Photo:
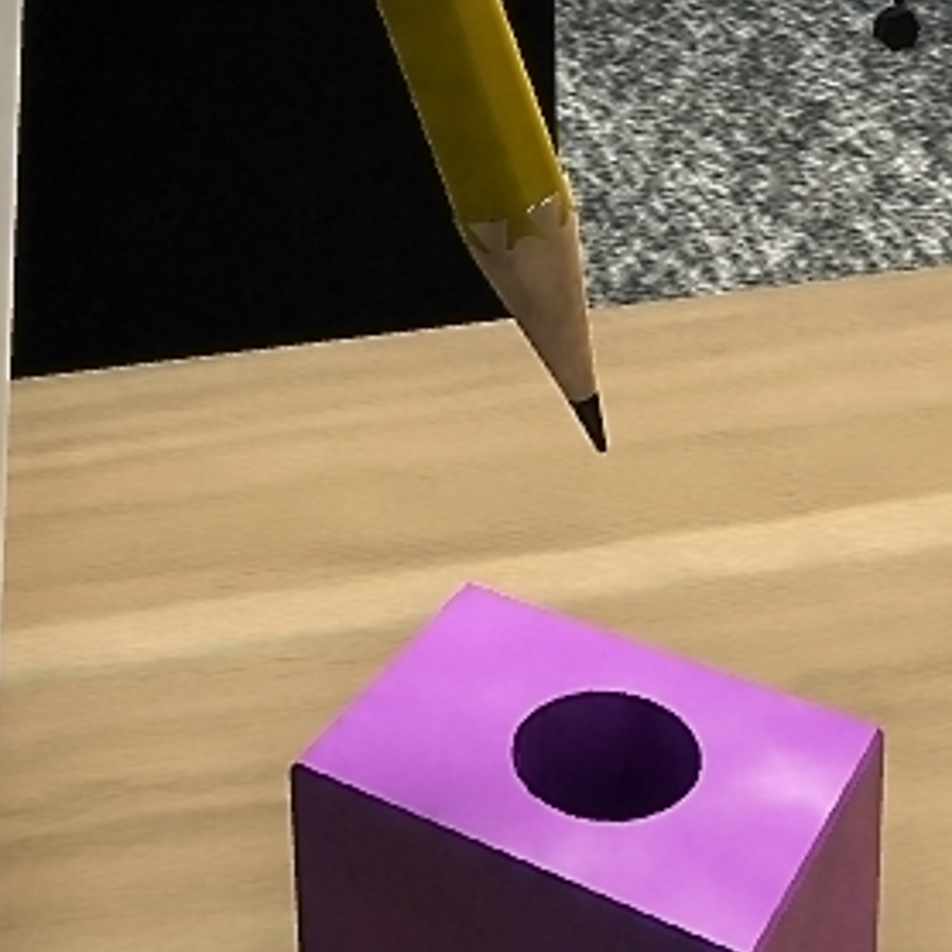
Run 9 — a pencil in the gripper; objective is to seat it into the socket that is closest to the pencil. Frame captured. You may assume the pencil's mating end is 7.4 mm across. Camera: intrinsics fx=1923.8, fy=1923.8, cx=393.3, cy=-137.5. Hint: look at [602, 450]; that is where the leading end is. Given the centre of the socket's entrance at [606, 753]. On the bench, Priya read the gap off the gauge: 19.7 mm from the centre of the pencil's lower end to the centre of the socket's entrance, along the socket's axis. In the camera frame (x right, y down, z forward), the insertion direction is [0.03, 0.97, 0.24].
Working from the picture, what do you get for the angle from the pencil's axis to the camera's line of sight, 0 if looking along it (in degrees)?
64°
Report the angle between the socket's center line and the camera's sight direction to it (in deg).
51°
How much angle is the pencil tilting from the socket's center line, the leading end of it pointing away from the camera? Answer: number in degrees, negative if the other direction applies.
-3
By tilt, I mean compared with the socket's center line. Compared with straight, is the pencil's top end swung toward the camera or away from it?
The top end is swung away from the camera.
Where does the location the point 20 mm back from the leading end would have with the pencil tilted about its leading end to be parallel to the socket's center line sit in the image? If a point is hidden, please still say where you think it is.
[600, 150]
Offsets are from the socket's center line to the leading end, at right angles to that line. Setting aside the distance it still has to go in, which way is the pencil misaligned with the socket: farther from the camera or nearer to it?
Farther
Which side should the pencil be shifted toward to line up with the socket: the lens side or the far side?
the lens side
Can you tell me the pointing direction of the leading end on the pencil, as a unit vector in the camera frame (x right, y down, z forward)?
[0.34, 0.93, 0.15]
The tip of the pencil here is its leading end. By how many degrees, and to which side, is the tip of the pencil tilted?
18° to the right
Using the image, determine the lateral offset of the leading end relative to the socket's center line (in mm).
2.8 mm
